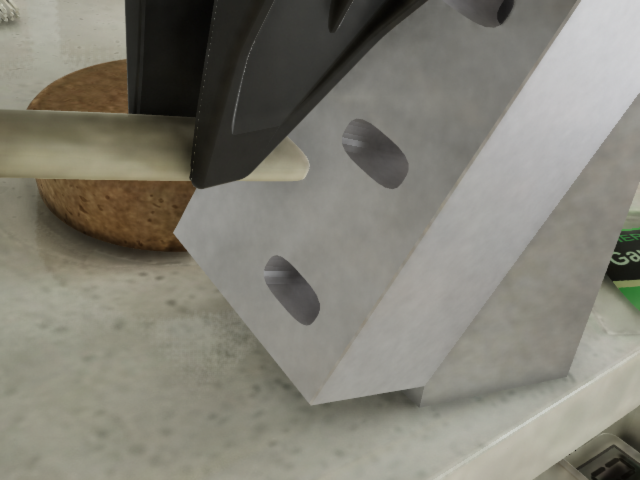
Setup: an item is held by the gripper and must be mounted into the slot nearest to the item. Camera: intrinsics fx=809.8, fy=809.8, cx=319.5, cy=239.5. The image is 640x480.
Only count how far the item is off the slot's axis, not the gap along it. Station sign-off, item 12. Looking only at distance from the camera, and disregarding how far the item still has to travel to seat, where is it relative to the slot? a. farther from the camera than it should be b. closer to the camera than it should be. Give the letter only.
a

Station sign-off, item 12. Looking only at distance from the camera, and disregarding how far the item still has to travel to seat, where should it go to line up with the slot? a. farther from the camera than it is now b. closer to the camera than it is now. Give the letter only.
b

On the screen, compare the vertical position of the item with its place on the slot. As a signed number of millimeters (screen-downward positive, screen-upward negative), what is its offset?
+3 mm

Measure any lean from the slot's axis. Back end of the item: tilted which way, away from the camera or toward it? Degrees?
Away from the camera, 3°

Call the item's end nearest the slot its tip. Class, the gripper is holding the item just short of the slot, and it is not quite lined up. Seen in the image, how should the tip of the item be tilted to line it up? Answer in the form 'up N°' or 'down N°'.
down 6°

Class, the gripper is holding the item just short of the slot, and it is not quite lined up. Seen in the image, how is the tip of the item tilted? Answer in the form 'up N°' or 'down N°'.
up 6°

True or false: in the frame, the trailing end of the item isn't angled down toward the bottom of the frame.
False
